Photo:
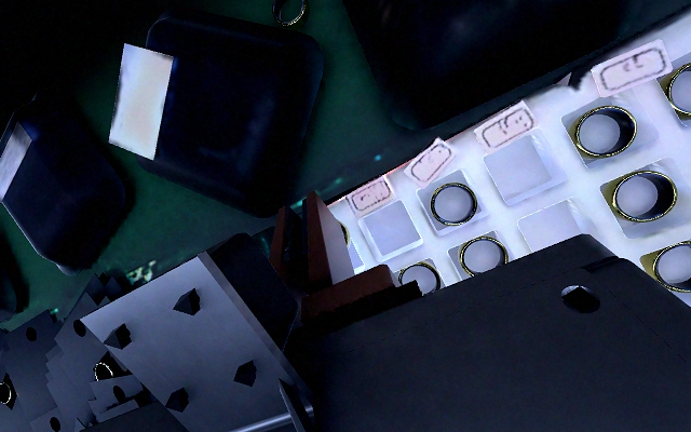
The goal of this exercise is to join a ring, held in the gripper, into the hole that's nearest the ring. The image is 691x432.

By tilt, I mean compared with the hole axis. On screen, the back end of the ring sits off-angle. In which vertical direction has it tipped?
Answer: Up

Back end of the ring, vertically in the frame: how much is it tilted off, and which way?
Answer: 10°, up

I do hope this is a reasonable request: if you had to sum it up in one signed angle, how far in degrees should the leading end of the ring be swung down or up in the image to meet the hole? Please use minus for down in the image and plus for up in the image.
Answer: +10°

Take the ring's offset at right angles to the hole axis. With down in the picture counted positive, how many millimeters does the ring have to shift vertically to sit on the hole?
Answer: 12 mm
